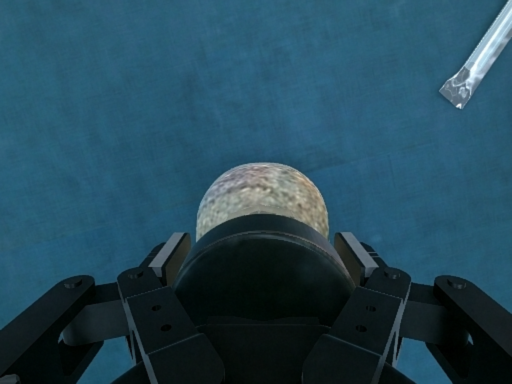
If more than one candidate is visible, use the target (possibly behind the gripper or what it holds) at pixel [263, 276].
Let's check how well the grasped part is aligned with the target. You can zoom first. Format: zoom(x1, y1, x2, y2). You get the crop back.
zoom(90, 84, 390, 384)
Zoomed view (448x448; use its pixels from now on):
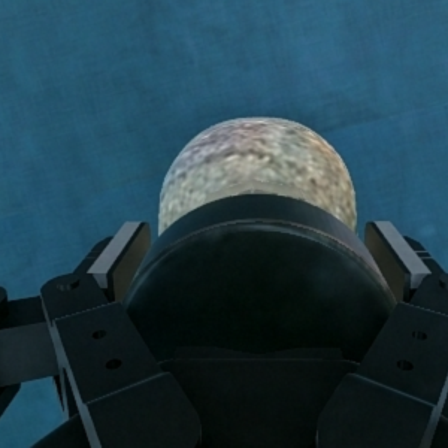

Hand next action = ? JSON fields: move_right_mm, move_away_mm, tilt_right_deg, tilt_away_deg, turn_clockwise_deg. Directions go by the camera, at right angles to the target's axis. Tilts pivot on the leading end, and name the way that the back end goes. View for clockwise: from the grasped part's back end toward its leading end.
{"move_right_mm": 0.5, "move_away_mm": -0.3, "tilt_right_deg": 0, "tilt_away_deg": -7, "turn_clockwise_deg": 0}

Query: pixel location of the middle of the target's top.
[259, 287]

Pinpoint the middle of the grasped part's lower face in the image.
[257, 310]

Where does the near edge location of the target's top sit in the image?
[256, 189]

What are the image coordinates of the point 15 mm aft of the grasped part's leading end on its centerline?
[258, 346]

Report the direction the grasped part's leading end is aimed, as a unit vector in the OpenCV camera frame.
[0.01, -0.24, 0.97]

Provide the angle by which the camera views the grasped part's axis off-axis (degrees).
32°

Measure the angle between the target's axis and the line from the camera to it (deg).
22°

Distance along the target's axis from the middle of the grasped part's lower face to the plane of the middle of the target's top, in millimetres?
14.3 mm

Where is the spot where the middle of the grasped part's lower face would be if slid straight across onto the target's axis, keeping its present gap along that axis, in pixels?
[259, 309]

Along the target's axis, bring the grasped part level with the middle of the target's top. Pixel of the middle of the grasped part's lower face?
[257, 288]
